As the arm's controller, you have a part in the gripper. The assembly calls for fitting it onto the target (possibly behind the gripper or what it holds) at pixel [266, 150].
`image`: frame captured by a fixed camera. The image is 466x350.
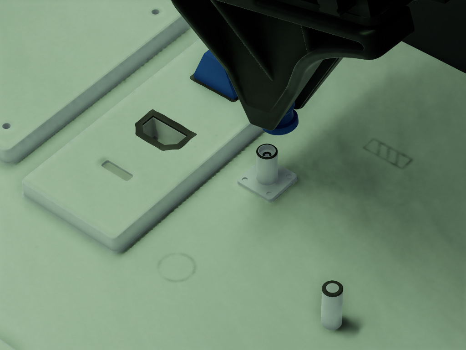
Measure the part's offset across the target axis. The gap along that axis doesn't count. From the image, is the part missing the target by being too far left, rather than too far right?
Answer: No
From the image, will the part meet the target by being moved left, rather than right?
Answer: Yes
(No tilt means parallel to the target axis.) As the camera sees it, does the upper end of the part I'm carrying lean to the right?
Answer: No
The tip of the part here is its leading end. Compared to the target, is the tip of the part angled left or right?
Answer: Right.
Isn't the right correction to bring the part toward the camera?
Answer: Yes
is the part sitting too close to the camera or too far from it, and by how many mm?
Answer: too far from the camera, 5.8 mm
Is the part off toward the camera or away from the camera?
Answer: away from the camera
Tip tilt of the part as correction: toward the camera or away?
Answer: As correction, the tip should be tilted 5° away from the camera.
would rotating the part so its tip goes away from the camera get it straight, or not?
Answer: yes
